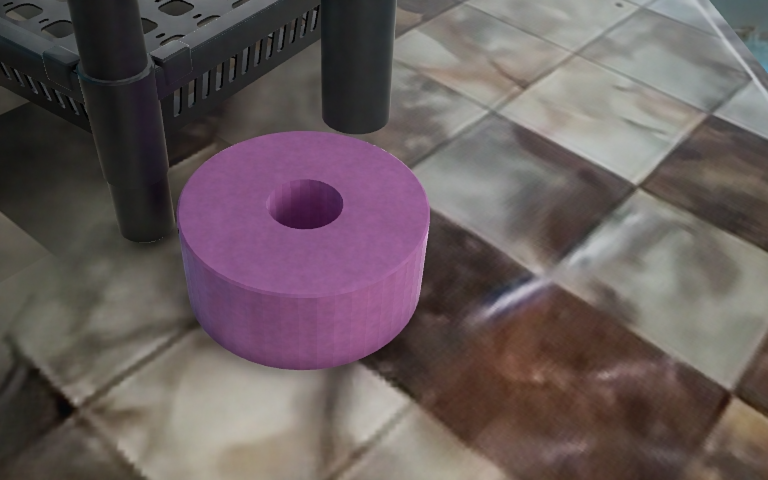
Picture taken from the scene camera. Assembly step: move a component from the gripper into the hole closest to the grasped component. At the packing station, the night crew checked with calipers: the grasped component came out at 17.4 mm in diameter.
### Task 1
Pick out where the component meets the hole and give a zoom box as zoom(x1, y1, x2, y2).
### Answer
zoom(180, 0, 520, 340)
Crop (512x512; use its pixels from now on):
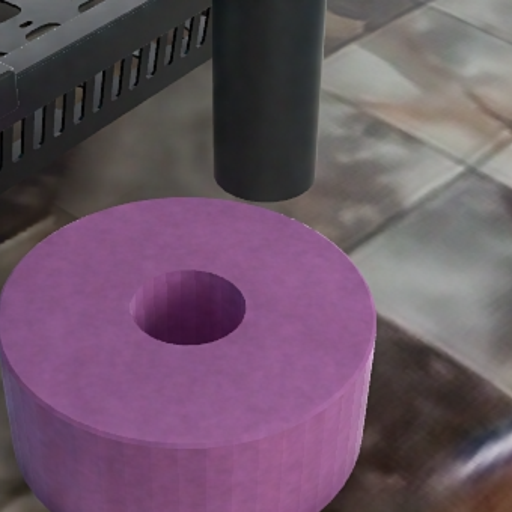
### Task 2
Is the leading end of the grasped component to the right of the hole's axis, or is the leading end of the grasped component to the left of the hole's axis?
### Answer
Right
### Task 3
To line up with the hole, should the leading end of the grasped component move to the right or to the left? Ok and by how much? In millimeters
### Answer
13.3 mm left
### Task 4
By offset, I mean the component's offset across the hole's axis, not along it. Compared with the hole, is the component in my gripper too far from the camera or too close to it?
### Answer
It's too close to the camera.
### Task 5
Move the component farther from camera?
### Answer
Yes
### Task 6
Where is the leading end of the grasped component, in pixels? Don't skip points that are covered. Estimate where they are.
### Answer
(264, 172)
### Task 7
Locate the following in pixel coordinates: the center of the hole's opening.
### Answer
(188, 306)
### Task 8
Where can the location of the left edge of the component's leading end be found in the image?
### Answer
(213, 171)
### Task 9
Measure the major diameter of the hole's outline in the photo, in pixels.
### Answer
116
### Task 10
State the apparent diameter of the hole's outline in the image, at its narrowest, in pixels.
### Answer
75
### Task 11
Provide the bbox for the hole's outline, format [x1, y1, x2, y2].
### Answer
[130, 270, 246, 345]
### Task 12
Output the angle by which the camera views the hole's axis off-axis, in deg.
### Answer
49
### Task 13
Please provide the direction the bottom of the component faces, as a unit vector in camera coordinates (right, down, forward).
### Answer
[-0.05, 0.73, 0.68]
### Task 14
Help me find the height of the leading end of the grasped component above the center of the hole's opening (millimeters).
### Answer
33.6
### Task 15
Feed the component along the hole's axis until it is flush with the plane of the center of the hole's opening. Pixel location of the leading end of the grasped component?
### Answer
(258, 319)
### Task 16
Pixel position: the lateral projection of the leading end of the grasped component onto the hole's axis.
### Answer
(186, 158)
